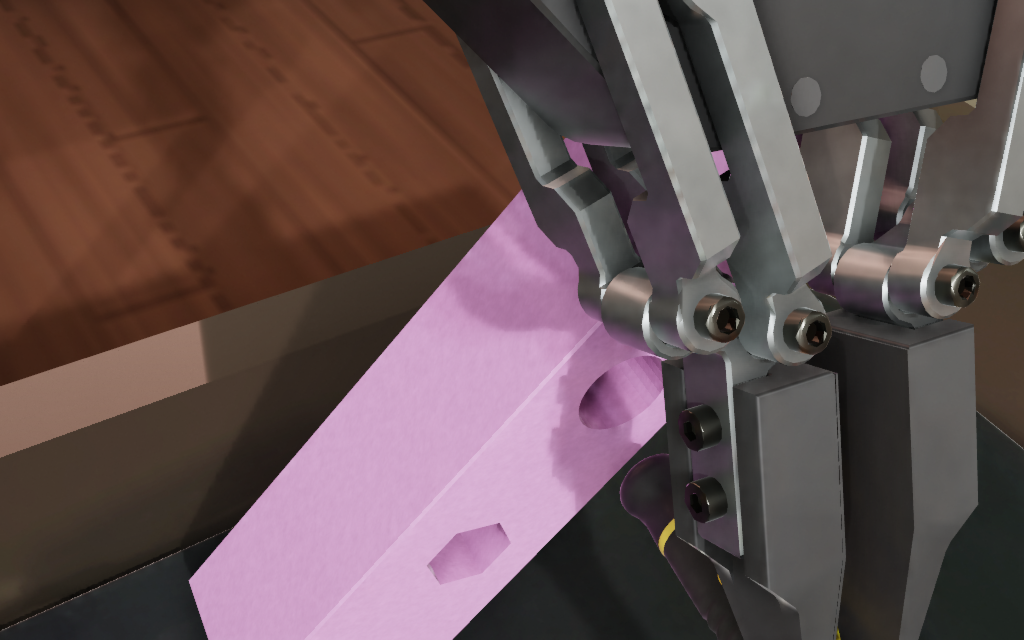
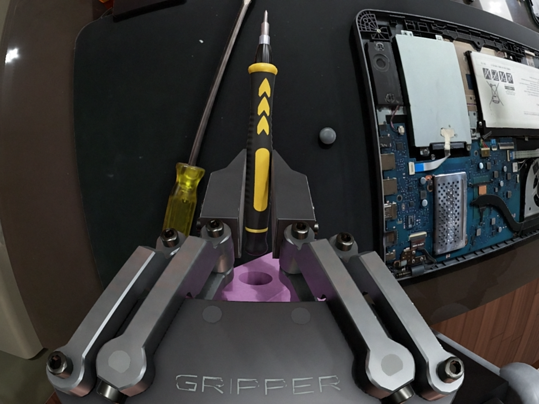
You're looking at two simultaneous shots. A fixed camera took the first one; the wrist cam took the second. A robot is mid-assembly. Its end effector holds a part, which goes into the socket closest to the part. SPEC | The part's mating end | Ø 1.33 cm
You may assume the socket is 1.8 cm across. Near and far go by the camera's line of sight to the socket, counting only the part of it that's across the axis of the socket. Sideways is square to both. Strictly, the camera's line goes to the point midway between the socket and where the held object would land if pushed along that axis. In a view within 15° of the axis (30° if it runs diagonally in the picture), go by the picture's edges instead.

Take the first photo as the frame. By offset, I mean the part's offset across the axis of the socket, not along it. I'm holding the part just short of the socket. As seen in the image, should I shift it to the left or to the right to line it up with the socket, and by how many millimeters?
To the right, 5 mm
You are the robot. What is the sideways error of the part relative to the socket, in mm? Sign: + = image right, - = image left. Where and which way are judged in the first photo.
-5 mm
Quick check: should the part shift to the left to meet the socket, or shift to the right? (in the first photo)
It should shift to the right.
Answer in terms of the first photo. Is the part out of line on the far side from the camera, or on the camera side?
On the far side from the camera, 8 mm.
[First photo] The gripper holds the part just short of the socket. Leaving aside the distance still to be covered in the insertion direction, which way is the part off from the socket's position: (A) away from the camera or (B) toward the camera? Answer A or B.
A
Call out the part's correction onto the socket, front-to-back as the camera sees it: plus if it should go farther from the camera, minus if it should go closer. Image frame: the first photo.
-8 mm
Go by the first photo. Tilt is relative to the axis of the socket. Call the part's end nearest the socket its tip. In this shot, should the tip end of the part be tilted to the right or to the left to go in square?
It should be tilted to the right.
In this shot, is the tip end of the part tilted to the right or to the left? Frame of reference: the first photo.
It's tilted to the left.
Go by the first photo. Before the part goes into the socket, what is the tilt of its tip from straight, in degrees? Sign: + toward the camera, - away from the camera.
-3°
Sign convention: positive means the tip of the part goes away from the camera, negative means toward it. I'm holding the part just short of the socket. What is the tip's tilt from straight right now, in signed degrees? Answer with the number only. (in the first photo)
3
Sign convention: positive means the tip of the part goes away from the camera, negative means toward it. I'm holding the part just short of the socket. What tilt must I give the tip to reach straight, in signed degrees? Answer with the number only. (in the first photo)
-3
